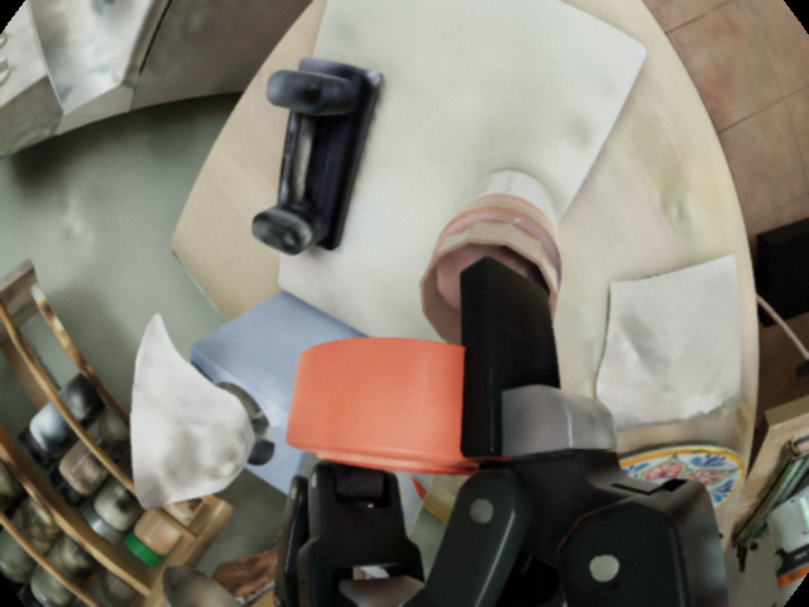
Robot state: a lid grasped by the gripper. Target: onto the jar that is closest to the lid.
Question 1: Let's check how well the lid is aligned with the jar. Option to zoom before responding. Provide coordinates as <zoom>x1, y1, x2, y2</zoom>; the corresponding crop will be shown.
<zoom>180, 147, 640, 607</zoom>
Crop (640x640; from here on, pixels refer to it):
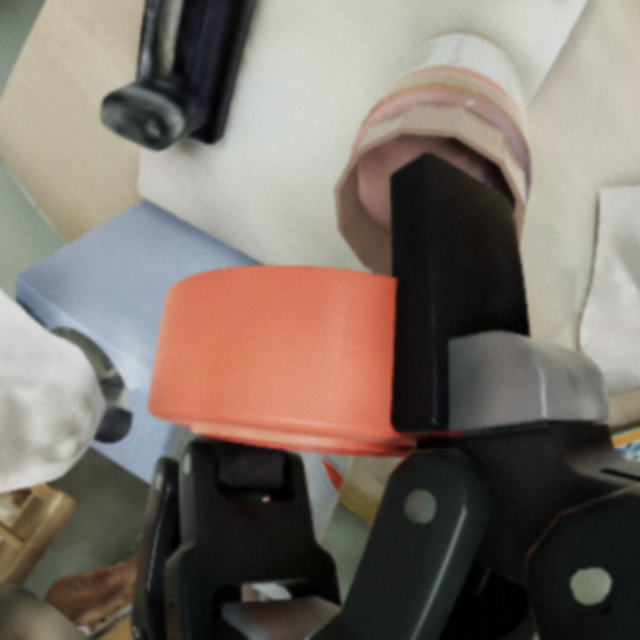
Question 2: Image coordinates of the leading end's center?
(321, 329)
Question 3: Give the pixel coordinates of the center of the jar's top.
(427, 219)
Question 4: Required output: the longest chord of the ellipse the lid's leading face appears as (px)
317 px
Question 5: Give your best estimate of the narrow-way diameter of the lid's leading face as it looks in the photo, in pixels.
97 px
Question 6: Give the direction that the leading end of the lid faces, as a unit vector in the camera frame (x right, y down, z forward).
[0.10, -0.86, 0.50]
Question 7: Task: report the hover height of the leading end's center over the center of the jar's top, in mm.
43.7 mm
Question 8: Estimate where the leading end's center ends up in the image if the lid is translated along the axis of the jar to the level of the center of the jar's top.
(381, 202)
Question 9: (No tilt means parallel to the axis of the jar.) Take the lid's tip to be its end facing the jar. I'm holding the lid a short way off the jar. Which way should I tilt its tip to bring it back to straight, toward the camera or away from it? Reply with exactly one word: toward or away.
away
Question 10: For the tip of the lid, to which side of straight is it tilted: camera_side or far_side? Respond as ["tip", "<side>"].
["tip", "camera_side"]
